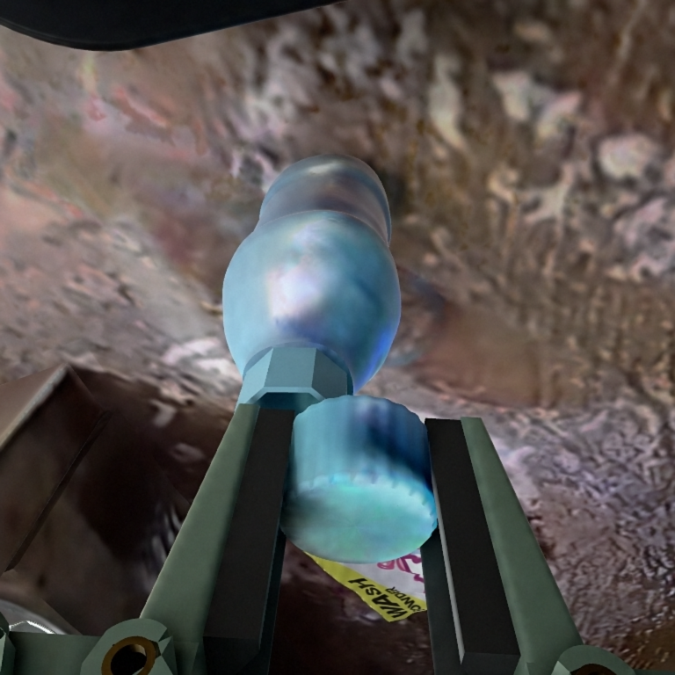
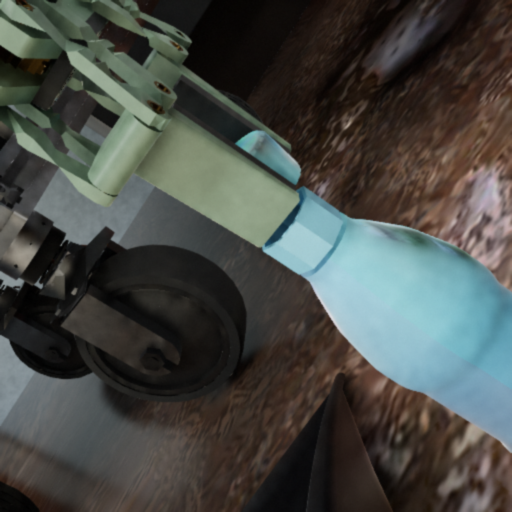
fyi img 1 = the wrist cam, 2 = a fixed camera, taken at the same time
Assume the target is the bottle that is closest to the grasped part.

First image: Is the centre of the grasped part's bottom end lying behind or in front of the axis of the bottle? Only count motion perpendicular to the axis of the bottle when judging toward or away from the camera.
in front
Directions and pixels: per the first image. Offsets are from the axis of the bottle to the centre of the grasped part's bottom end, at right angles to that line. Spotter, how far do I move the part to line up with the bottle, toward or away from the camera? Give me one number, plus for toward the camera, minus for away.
-2 mm
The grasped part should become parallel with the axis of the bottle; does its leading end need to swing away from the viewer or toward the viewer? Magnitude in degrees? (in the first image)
away, 10°
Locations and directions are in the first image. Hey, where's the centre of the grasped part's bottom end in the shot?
[357, 444]
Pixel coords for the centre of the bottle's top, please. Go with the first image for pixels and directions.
[290, 431]
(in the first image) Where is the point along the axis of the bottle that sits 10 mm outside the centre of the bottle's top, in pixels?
[285, 463]
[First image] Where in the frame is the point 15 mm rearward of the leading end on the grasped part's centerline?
[357, 505]
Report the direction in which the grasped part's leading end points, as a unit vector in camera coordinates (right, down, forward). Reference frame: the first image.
[0.04, -0.65, 0.76]
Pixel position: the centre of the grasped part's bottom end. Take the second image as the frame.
[269, 196]
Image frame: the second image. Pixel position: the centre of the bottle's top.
[283, 218]
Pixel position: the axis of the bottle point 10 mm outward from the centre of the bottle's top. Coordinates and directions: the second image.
[260, 202]
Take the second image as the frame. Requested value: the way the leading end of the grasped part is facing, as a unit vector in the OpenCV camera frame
[0.69, 0.63, 0.35]
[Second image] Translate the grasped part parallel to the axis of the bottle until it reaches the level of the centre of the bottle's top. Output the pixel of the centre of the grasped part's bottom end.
[278, 203]
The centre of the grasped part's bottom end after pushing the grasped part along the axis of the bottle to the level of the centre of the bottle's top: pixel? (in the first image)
[357, 430]
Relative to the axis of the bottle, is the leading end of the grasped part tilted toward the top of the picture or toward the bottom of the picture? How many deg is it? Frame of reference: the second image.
down, 9°
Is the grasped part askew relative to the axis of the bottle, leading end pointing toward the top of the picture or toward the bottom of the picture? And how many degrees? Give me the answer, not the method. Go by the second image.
down, 9°
